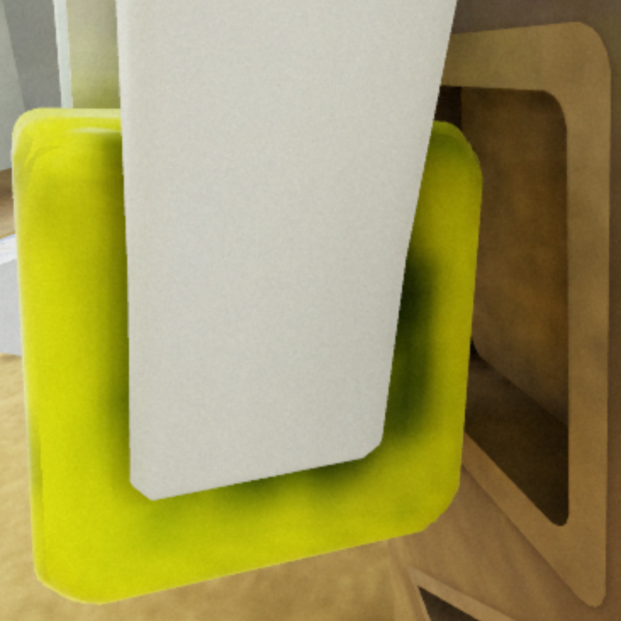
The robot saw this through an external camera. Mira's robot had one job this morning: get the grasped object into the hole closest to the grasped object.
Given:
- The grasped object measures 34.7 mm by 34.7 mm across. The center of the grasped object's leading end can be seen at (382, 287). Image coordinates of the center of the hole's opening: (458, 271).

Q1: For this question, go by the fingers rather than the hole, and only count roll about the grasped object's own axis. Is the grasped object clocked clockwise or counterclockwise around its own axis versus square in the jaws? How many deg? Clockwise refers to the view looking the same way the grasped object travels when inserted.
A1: Counterclockwise, 2 degrees
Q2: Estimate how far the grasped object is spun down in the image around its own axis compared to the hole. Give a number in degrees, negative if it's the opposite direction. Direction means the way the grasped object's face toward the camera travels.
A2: -1
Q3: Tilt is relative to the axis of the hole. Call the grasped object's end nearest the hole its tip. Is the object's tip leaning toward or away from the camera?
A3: It's leaning away from the camera.
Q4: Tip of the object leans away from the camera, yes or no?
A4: Yes
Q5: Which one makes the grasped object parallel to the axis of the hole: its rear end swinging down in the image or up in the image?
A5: Down
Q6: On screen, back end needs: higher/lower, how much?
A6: Lower, 5°
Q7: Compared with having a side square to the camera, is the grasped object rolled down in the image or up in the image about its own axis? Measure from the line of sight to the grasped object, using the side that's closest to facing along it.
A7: Down
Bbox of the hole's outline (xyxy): [380, 82, 569, 541]
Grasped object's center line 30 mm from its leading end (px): (79, 312)
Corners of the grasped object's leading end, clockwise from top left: (321, 115), (499, 128), (467, 529), (313, 381)
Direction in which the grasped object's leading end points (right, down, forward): [0.93, -0.05, 0.36]
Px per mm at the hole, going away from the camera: 4.0
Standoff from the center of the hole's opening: 8.5 mm
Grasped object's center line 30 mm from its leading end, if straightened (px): (83, 343)
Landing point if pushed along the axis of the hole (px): (457, 273)
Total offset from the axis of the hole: 0.3 mm
